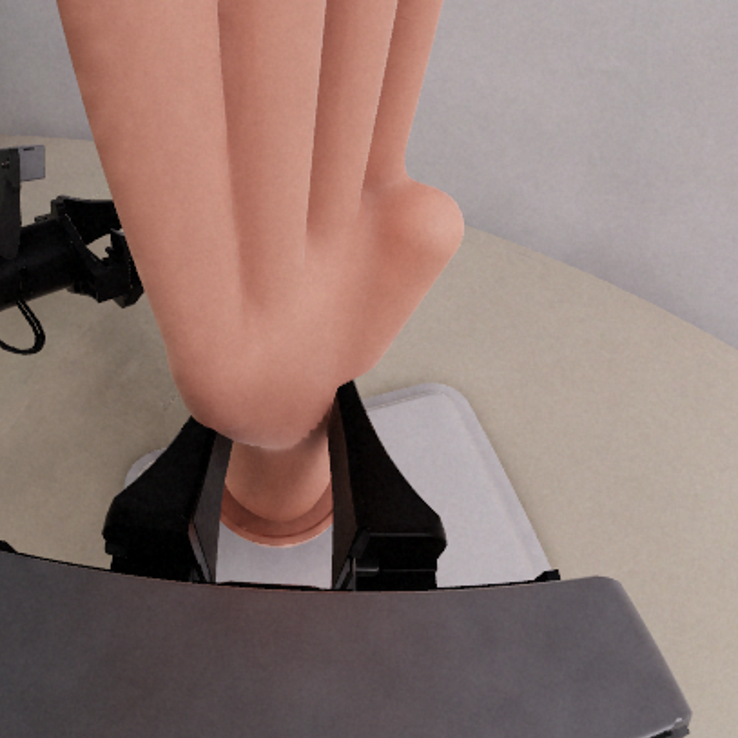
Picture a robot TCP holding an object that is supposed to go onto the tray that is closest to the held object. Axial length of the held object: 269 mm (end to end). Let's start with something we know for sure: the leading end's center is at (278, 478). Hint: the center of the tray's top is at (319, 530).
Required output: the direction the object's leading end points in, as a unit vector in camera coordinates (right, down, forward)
[-0.03, 0.41, 0.91]

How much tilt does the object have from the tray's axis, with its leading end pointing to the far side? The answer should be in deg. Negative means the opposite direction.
+17

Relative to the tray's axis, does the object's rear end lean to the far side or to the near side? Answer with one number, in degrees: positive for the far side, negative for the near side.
-17

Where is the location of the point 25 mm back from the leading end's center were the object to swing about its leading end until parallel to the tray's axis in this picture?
(270, 454)

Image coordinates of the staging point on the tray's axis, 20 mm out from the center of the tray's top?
(316, 517)

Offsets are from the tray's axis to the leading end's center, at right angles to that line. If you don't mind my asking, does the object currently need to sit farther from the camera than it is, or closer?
closer

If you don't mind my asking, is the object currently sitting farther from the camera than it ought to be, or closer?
farther

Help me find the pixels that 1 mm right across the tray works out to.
1.7

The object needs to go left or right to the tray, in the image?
Right

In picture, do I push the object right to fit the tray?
Yes

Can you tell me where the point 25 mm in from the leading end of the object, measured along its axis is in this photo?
(277, 466)

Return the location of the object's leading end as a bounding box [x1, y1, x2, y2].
[208, 412, 348, 548]

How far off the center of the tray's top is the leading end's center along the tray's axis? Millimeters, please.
Can't tell exactly at this size: about 27 to 56 mm. A closer look would help.

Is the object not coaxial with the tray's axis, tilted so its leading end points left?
yes

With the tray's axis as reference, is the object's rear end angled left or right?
right

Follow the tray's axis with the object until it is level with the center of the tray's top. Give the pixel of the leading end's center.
(287, 506)
